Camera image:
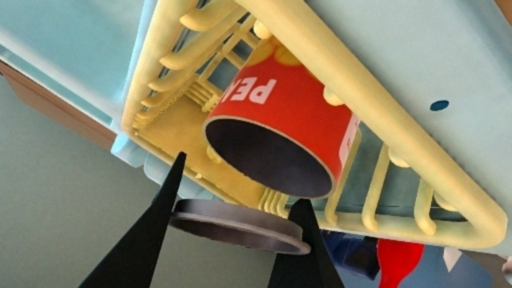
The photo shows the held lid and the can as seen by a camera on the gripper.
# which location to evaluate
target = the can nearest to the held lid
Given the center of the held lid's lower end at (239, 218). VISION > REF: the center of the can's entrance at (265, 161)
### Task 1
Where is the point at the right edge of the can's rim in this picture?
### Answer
(327, 194)
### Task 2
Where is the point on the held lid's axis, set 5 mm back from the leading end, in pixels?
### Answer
(236, 230)
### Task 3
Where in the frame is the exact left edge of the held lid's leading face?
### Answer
(176, 204)
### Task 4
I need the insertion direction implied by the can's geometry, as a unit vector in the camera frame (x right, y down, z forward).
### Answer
[0.45, -0.80, 0.40]
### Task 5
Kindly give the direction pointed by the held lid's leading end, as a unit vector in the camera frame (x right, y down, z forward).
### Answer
[0.20, -0.88, 0.42]
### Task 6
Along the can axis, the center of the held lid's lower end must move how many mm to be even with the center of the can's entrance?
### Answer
24 mm
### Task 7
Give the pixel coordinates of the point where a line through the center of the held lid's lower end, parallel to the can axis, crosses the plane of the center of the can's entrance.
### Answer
(261, 175)
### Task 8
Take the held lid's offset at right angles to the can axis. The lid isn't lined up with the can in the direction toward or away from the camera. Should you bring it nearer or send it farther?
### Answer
Nearer
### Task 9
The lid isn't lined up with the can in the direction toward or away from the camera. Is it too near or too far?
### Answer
Too far
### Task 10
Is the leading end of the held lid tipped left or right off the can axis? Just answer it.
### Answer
left
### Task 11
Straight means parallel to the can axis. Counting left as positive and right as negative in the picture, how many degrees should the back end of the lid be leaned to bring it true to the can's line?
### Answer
15°
